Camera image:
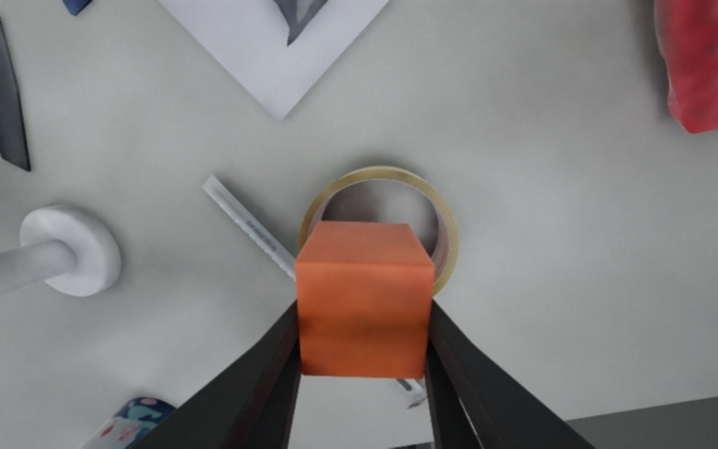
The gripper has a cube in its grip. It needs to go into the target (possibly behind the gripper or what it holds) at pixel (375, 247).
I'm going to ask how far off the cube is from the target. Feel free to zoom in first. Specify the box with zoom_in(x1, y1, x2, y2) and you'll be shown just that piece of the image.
zoom_in(250, 130, 500, 380)
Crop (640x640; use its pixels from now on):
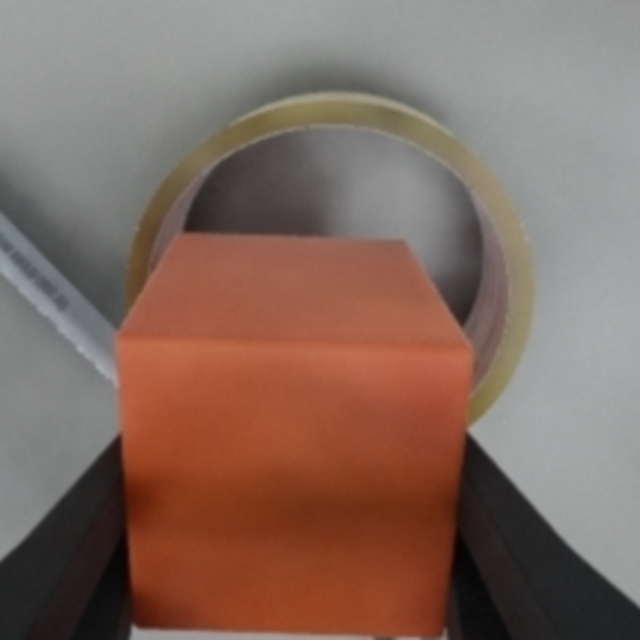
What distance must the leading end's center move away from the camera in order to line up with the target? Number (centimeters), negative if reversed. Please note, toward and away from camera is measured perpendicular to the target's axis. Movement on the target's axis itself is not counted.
-1.02
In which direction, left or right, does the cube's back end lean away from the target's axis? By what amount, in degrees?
Right, 6 degrees
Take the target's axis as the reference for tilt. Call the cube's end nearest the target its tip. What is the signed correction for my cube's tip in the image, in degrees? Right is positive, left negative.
6°
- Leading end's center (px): [287, 347]
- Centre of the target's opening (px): [320, 302]
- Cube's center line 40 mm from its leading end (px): [285, 462]
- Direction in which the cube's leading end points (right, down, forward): [0.02, -0.29, 0.96]
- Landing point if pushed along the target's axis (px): [289, 339]
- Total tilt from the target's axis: 6 degrees
